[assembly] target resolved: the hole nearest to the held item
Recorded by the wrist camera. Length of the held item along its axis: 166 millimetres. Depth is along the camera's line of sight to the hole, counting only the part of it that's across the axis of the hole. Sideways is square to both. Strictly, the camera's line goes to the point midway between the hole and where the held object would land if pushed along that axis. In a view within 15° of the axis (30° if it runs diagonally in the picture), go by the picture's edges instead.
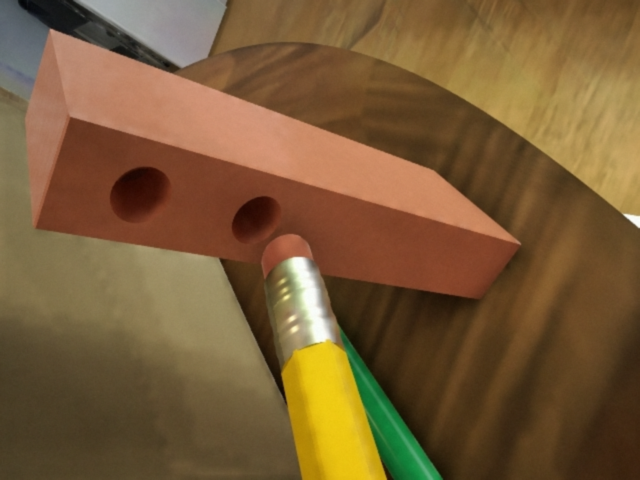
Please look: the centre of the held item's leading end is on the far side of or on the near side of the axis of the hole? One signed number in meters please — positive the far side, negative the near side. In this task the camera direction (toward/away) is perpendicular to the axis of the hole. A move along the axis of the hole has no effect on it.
-0.0024
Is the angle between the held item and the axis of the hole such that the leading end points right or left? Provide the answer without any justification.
Right
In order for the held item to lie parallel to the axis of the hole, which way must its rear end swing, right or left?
Right
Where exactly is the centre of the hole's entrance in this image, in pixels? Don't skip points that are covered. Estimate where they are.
[256, 220]
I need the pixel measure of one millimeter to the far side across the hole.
5.2
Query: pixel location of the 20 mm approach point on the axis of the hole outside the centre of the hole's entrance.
[312, 310]
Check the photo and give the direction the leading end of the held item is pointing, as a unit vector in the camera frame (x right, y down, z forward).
[-0.22, -0.63, 0.74]
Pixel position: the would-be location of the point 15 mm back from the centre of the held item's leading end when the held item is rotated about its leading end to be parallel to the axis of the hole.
[334, 329]
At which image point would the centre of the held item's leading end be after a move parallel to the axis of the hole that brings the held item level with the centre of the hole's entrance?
[255, 206]
